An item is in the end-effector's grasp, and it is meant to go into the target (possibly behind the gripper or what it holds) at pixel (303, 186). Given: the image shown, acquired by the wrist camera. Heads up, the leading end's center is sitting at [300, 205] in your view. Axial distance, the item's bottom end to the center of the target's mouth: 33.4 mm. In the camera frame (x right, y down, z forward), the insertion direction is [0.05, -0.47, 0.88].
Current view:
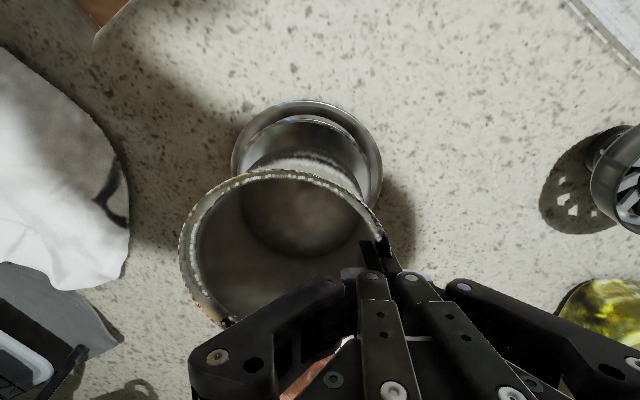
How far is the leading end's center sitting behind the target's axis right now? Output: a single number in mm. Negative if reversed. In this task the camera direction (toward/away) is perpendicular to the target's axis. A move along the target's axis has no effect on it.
-0.6

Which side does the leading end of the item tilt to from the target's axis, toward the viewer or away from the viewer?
away

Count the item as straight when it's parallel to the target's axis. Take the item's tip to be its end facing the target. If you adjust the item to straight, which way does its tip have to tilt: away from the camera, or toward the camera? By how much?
Toward the camera, 5 degrees

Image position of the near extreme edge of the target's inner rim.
[317, 123]

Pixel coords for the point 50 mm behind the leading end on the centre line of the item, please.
[292, 240]

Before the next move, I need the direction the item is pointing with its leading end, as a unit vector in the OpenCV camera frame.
[0.04, -0.38, 0.92]

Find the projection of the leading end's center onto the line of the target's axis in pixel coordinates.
[299, 206]

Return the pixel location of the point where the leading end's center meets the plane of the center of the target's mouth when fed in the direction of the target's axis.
[305, 185]

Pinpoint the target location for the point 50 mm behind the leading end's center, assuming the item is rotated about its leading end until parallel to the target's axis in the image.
[292, 247]
